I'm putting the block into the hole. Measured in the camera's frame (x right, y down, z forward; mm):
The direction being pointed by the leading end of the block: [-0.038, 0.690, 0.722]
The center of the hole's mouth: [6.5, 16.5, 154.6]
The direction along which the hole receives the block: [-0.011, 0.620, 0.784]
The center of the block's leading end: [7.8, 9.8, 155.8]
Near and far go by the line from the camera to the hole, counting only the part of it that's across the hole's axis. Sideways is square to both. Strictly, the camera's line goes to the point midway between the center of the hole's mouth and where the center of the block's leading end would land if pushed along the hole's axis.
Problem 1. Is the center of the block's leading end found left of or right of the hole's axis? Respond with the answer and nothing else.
right
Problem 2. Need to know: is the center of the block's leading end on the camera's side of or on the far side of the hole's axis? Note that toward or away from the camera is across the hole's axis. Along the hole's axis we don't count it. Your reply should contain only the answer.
far side
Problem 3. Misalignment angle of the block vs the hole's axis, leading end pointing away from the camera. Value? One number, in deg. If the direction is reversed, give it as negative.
-5
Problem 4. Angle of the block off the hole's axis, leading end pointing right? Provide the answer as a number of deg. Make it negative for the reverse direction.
-1
